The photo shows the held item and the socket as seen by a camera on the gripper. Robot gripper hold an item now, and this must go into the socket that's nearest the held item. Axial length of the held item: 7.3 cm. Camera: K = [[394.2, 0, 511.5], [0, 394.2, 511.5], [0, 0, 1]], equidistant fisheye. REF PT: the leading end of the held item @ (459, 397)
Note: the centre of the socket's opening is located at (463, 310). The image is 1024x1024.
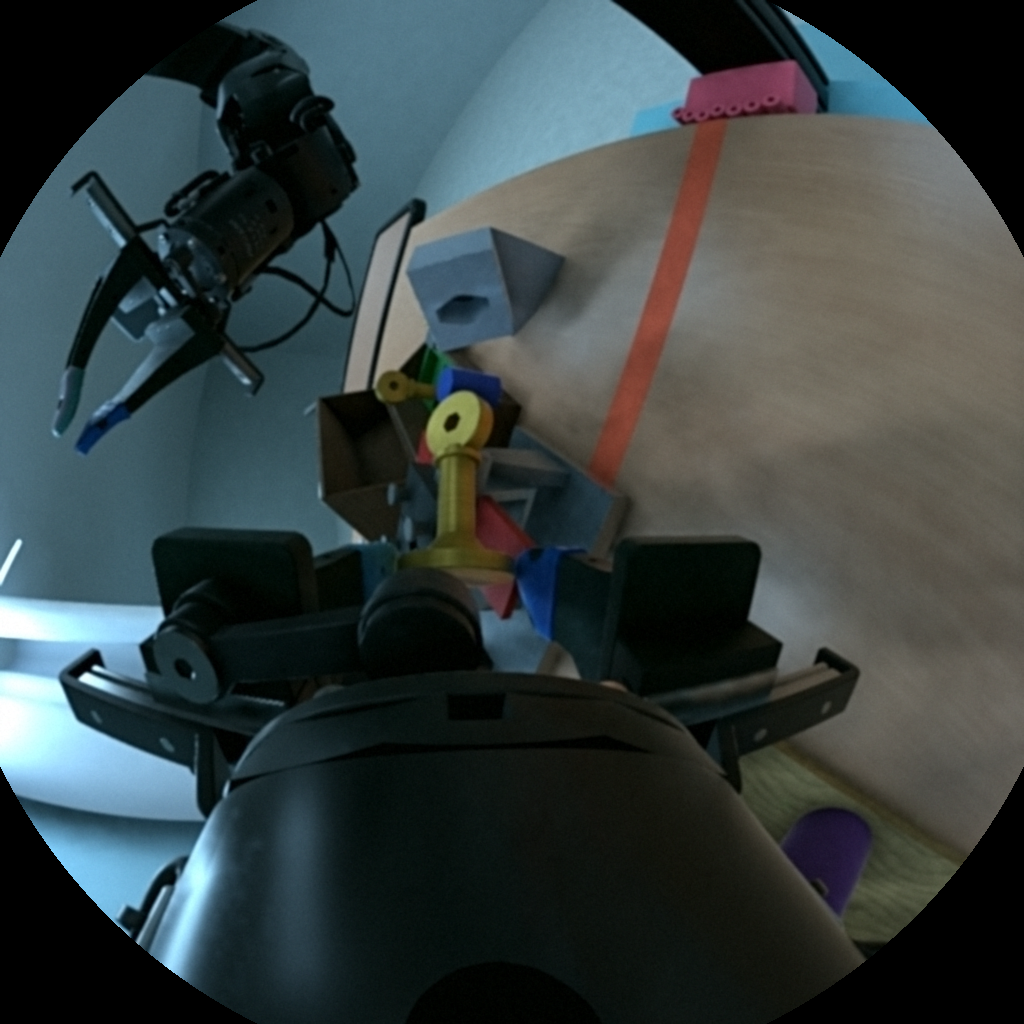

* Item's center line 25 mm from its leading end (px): (457, 451)
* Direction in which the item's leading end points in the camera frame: [-0.04, -0.94, 0.33]
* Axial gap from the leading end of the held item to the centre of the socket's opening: 76 mm
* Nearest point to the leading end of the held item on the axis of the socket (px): (460, 397)
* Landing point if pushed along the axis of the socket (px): (462, 309)
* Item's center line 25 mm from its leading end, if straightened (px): (458, 442)

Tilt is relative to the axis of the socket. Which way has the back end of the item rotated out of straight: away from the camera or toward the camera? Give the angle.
Away from the camera, 13°

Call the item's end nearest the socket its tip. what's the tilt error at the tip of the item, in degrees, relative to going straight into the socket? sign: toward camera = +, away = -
+13°
